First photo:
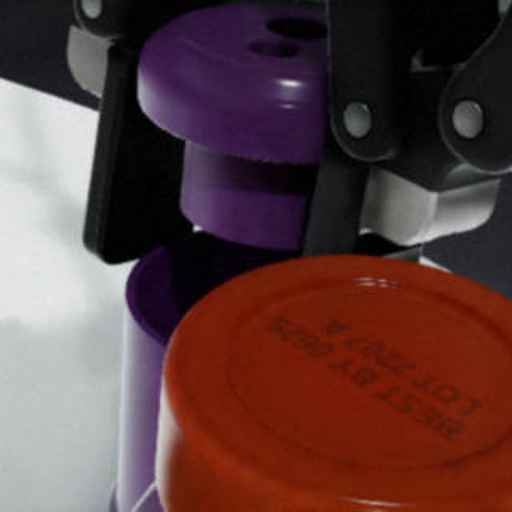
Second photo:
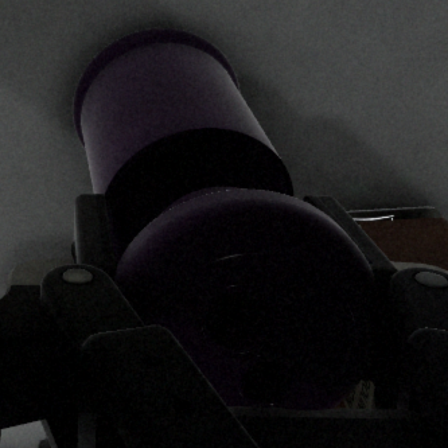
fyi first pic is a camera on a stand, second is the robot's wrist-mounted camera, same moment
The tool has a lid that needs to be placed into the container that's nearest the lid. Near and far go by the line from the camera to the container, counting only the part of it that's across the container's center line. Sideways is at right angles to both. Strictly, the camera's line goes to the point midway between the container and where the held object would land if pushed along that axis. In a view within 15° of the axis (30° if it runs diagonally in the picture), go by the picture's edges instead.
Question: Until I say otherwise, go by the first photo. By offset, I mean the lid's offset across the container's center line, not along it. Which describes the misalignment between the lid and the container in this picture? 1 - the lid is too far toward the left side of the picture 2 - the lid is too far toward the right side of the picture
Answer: 2
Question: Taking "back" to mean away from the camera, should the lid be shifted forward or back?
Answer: forward
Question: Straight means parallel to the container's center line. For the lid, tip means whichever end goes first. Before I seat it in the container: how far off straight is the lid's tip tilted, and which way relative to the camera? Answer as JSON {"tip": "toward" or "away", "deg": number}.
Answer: {"tip": "toward", "deg": 8}
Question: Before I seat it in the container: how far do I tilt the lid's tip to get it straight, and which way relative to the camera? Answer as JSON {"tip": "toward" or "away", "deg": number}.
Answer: {"tip": "away", "deg": 8}
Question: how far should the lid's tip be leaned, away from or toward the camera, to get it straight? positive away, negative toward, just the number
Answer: +8°
